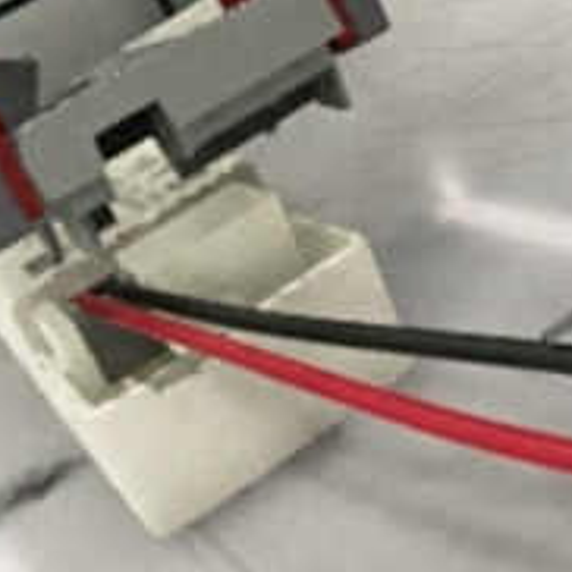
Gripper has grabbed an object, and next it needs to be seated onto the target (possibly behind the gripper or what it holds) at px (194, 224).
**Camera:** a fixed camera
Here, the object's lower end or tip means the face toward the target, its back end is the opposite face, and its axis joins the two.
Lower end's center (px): [201, 192]
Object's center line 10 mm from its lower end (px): [160, 119]
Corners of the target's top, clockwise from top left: [113, 254], [235, 180], [278, 192], [146, 274]
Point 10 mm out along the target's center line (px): [161, 157]
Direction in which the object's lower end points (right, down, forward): [0.49, 0.87, 0.07]
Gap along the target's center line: 6 mm
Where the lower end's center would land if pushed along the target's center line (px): [222, 236]
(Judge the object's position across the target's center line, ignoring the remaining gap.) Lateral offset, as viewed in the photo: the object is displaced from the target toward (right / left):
Right
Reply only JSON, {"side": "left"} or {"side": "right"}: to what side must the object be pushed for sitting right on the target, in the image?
{"side": "left"}
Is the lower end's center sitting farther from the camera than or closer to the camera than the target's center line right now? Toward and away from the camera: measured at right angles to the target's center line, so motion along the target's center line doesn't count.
Closer
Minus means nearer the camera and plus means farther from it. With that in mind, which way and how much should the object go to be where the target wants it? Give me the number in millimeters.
+9 mm
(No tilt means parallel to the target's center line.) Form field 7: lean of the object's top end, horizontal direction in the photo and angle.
Left, 3°
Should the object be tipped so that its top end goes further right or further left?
right
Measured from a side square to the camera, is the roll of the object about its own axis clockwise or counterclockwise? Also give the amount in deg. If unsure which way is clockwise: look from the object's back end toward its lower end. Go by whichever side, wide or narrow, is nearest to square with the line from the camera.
21° counterclockwise
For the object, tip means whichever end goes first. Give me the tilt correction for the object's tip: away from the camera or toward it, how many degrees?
Away from the camera, 10°
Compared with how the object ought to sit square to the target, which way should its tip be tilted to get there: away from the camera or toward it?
Away from the camera
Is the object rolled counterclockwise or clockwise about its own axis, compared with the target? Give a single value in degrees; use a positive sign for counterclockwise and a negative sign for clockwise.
+4
